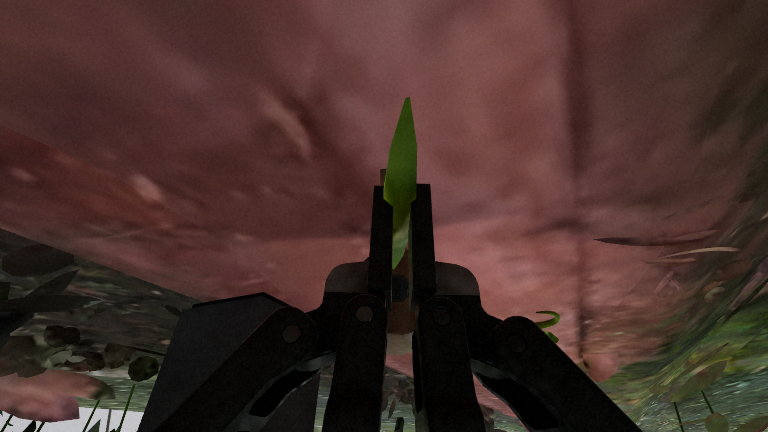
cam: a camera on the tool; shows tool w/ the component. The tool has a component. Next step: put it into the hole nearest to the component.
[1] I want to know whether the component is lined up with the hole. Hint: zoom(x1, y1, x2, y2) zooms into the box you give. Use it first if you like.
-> zoom(350, 200, 450, 300)
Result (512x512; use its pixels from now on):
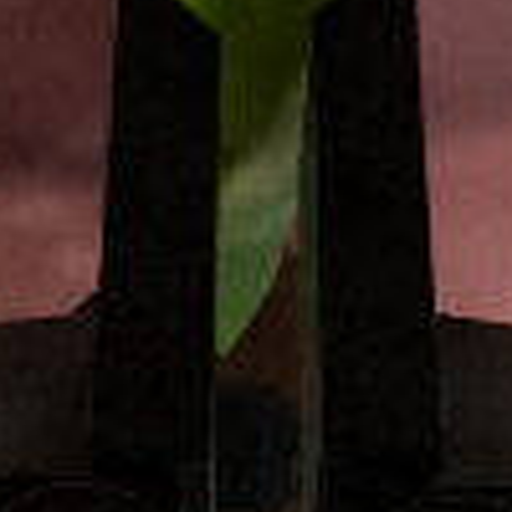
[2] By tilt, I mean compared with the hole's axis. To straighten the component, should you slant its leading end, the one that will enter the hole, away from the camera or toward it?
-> toward
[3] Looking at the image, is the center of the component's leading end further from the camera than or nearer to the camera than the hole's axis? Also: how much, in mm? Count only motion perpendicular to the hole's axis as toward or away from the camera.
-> Further, 8.1 mm
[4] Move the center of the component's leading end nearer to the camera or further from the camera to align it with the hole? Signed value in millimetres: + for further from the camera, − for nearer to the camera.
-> -8.1
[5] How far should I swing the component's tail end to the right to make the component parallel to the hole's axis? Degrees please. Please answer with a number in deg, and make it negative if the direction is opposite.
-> -1
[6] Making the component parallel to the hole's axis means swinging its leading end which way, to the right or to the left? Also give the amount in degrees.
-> Right, 1°
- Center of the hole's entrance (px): (236, 449)
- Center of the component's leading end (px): (223, 350)
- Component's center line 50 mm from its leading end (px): (246, 52)
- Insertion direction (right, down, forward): [0.01, 0.57, 0.82]
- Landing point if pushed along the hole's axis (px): (222, 368)
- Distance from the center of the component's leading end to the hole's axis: 8.3 mm
